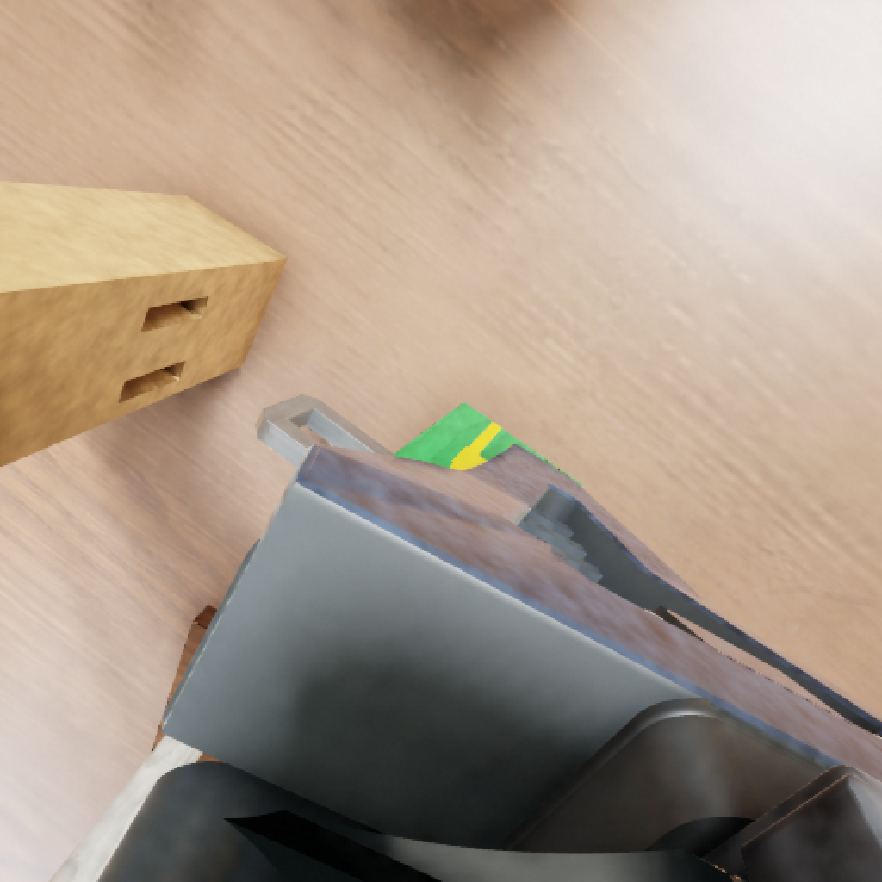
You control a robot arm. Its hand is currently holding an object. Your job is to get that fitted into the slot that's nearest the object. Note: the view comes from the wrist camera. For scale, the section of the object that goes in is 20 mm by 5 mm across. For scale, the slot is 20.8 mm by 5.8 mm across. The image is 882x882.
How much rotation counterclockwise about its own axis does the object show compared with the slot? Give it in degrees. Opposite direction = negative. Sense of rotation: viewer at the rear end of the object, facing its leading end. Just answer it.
0
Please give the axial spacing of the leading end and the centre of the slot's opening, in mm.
29.3
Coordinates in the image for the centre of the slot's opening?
(177, 313)
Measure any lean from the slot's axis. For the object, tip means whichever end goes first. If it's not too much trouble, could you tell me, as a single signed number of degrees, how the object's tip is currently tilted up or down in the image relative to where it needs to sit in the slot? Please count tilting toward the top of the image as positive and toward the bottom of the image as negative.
+4°
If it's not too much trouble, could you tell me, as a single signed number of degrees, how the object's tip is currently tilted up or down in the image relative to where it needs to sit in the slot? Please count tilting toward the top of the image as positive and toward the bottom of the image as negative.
+4°
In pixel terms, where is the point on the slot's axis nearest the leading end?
(294, 385)
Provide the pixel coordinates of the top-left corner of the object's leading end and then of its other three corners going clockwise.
(259, 408), (304, 392), (295, 409), (249, 428)
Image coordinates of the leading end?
(278, 409)
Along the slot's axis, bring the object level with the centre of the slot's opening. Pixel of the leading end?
(161, 336)
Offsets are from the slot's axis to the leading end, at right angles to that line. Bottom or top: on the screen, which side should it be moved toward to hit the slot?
top
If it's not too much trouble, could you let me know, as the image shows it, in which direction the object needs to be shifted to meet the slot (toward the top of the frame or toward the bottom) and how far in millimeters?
Toward the top of the frame, 6.0 mm
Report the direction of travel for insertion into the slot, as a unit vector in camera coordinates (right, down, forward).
[-0.85, -0.52, 0.00]
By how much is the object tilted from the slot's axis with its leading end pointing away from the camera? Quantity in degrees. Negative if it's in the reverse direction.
6
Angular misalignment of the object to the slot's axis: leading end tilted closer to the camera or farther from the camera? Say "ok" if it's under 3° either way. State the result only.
Farther
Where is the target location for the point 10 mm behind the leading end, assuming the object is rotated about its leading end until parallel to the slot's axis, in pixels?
(319, 434)
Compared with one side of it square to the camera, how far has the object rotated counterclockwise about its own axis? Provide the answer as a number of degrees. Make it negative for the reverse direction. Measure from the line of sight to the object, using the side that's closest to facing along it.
31
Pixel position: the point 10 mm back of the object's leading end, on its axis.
(315, 436)
